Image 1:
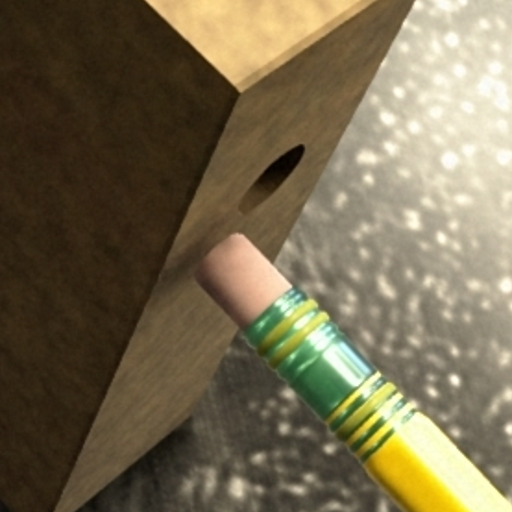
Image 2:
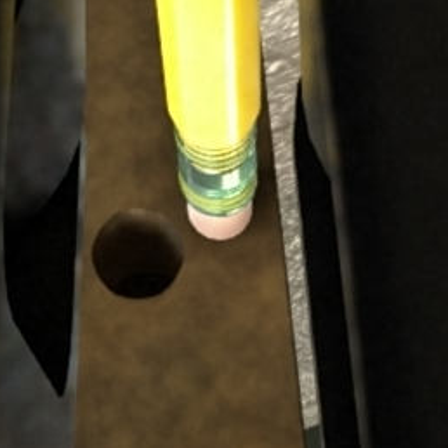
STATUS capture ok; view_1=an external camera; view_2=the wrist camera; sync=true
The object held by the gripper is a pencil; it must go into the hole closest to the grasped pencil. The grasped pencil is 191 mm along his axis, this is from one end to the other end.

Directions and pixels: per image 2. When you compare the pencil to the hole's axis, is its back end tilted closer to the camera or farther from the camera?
farther

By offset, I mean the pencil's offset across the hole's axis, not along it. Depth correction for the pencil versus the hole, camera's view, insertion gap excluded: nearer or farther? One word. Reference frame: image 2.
nearer

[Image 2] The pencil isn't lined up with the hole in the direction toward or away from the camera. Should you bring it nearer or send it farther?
Nearer

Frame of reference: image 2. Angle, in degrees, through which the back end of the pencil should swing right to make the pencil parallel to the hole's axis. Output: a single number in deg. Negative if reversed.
0

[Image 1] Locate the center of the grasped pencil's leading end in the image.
[214, 252]

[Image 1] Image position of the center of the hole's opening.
[271, 179]

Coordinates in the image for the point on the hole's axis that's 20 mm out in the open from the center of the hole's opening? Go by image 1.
[422, 325]

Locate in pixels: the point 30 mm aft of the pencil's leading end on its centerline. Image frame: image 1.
[436, 486]

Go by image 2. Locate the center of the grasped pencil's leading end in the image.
[220, 211]

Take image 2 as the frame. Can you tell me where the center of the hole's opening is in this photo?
[137, 253]

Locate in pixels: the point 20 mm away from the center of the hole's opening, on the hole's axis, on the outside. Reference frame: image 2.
[127, 192]

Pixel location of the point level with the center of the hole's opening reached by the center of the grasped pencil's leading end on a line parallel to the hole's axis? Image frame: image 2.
[220, 215]

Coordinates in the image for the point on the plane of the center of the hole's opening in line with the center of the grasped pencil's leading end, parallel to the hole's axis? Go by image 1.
[202, 241]
